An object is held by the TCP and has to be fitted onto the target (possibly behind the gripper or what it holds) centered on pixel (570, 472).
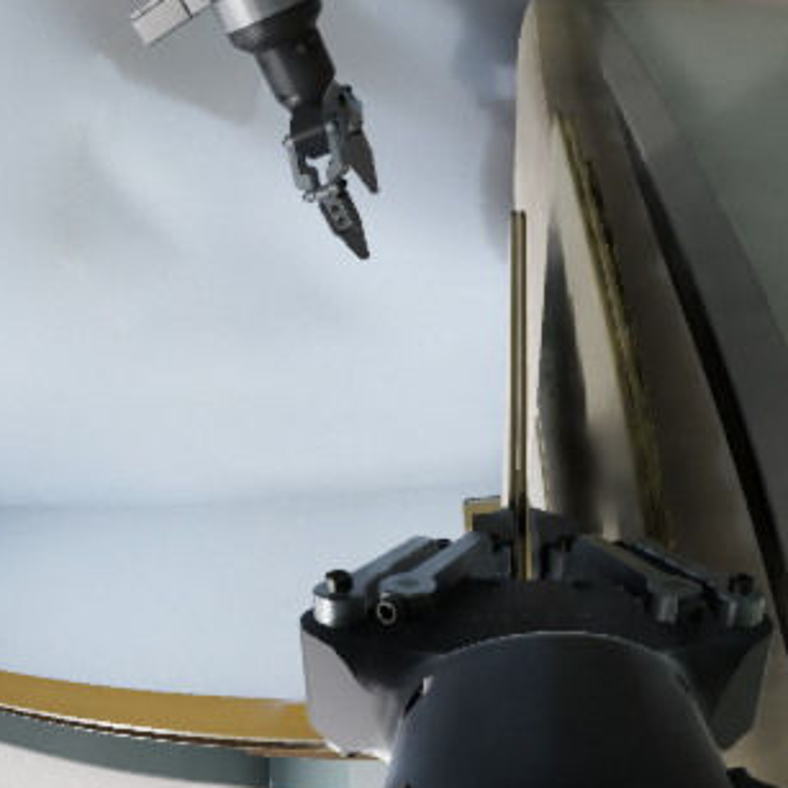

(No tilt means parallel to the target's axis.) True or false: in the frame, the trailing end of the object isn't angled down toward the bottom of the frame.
True
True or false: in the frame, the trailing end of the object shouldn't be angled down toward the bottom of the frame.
False
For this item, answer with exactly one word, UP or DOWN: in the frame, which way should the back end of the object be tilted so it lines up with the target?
DOWN
